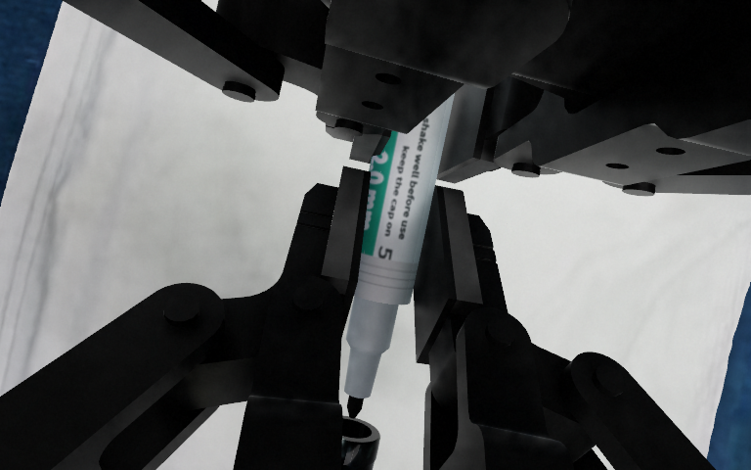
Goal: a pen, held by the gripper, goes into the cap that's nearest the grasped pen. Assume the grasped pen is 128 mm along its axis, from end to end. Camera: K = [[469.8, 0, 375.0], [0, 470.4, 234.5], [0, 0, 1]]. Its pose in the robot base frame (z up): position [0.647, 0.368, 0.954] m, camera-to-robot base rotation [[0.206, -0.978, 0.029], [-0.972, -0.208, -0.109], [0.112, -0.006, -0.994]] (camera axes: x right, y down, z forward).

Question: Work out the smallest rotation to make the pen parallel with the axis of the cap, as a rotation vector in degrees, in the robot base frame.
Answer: [0, 5, -1]
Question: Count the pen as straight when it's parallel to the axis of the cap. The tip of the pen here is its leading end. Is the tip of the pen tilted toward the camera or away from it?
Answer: away
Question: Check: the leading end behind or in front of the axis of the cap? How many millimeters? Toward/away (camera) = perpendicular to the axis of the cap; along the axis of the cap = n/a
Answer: in front, 1.6 mm
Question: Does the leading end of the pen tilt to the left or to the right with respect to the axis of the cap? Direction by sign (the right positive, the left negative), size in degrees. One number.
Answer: 0
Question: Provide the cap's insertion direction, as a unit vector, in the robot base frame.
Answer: [-1.00, 0.00, 0.00]
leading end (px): (352, 417)
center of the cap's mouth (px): (349, 428)
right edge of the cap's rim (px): (371, 433)
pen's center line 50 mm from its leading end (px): (392, 221)
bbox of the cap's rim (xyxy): [327, 418, 371, 438]
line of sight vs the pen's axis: 65°
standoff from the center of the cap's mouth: 3.3 mm
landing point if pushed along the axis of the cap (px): (349, 430)
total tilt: 6°
